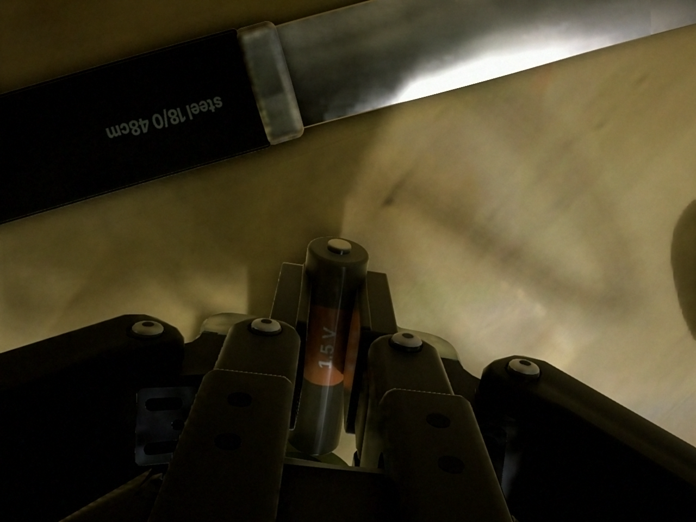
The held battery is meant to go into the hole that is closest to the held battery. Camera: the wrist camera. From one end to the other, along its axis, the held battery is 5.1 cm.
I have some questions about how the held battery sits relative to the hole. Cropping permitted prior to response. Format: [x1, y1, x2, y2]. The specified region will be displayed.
[80, 132, 470, 522]
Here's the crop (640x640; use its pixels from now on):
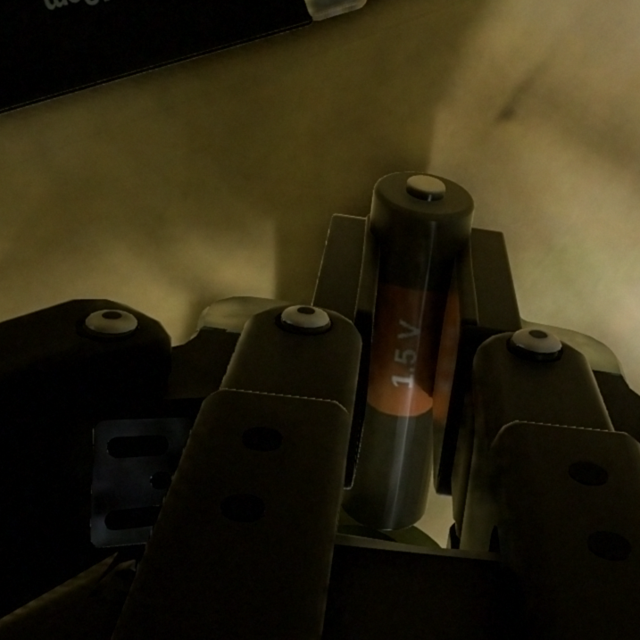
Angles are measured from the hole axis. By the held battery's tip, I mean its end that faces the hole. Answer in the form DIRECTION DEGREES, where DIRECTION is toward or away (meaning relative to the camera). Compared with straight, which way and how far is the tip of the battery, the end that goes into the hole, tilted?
away 8
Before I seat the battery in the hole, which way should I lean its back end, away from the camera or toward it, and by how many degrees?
Away from the camera, by 8 degrees.
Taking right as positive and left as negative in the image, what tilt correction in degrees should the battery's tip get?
-7°
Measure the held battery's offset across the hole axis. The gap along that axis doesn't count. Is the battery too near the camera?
No
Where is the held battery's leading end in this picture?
(381, 503)
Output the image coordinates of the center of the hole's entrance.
(367, 561)
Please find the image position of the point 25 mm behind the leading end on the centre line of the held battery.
(406, 358)
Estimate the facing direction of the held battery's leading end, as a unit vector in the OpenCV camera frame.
[-0.16, 0.90, 0.41]
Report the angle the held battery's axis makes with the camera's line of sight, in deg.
51°
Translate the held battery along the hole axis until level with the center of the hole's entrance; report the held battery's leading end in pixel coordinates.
(371, 530)
